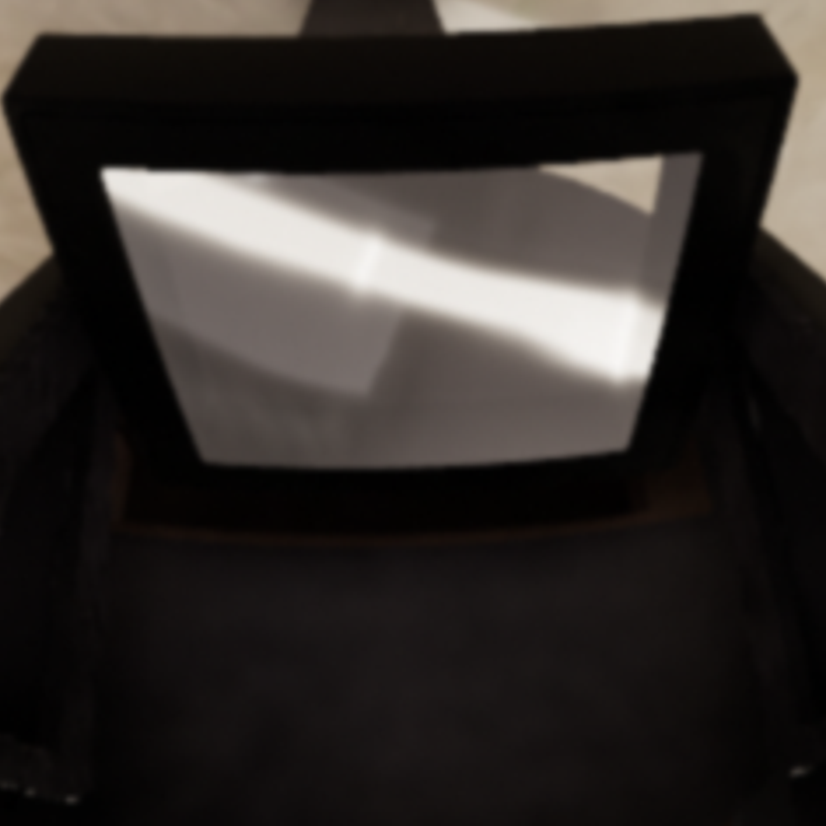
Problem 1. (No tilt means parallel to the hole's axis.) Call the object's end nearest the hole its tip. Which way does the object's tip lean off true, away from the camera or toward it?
Toward
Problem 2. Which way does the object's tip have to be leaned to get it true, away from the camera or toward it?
Away
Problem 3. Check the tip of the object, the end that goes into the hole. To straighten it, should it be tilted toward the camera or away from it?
Away from it
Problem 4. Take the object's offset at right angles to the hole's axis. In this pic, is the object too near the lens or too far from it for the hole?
Too far
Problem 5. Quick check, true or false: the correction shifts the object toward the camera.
True
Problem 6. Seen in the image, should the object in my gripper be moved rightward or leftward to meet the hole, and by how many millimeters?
Leftward, 7 mm
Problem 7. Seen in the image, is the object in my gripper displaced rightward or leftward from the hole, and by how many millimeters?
Rightward, 7 mm
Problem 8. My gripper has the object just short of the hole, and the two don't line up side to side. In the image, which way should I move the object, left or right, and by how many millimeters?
Left, 7 mm
